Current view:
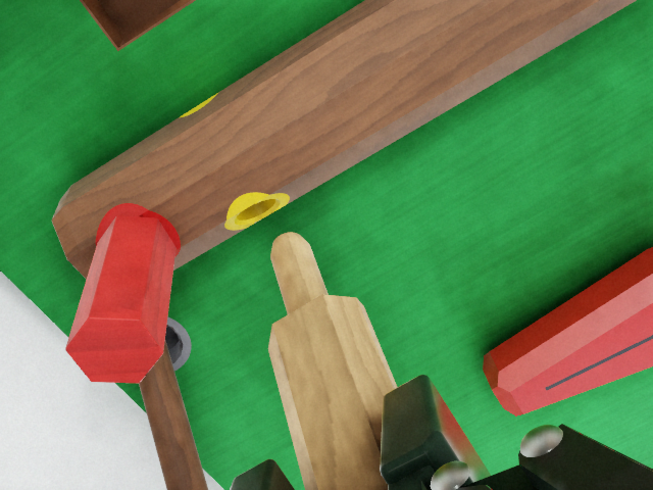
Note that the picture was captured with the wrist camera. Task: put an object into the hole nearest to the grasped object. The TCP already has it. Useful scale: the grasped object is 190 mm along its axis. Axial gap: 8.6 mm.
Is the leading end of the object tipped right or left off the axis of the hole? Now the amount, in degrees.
5° right
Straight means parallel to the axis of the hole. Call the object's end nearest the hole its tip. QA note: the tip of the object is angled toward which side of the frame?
Right
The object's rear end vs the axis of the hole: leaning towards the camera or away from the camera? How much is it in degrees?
31° towards
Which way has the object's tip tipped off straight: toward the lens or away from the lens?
Away from the lens, by 31°.
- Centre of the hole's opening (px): (257, 211)
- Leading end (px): (287, 243)
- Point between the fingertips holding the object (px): (361, 477)
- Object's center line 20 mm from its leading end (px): (312, 318)
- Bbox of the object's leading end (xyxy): [269, 229, 305, 256]
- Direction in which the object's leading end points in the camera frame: [-0.26, -0.66, 0.71]
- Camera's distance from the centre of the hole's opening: 14.2 cm
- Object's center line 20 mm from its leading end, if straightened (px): (332, 335)
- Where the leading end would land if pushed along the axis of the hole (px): (269, 205)
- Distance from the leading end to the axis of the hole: 2.7 mm
